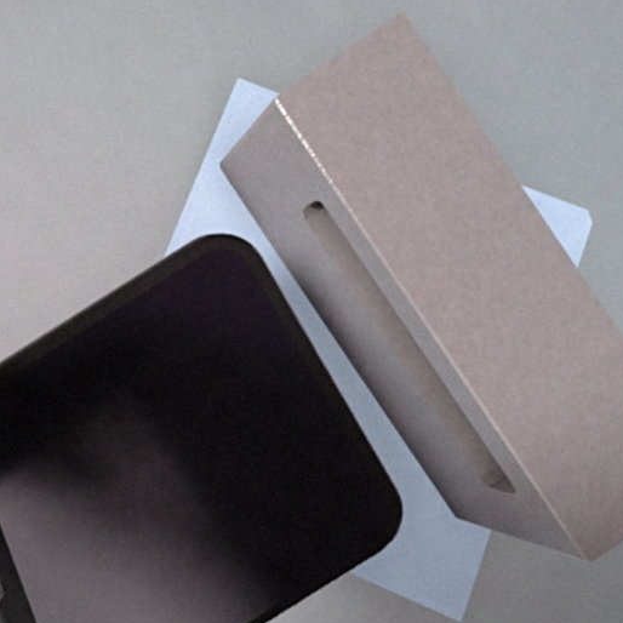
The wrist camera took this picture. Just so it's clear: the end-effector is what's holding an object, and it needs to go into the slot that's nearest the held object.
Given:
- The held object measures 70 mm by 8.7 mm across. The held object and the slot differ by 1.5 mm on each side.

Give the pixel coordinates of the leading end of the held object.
(325, 373)
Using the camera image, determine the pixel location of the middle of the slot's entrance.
(405, 347)
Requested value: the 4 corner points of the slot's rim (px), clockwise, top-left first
(298, 210), (318, 197), (519, 495), (485, 487)
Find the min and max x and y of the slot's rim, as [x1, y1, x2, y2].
[298, 197, 519, 495]
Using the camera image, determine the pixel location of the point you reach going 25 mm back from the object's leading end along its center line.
(213, 443)
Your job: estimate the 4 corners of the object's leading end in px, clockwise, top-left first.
(236, 235), (251, 230), (413, 511), (391, 500)
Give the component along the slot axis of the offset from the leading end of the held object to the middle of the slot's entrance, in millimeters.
22
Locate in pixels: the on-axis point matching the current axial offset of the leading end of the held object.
(318, 405)
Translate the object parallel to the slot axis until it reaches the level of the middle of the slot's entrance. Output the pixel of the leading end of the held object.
(421, 308)
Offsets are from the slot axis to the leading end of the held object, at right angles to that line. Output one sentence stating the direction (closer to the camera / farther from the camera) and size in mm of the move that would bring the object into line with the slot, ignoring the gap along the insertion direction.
Move it 17 mm farther from the camera.
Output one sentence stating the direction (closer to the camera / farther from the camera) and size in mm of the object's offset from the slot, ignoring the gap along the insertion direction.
The object is 17 mm closer to the camera.
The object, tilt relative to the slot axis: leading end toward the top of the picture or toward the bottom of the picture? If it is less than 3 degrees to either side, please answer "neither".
neither
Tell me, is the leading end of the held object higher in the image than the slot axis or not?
yes
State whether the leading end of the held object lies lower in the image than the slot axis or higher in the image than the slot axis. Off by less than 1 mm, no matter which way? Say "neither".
higher
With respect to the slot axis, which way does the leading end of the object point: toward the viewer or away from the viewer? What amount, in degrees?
1 degree away
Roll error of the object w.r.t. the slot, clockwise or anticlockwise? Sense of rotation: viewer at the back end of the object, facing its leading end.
clockwise
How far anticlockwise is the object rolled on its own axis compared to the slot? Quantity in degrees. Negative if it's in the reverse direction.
-6
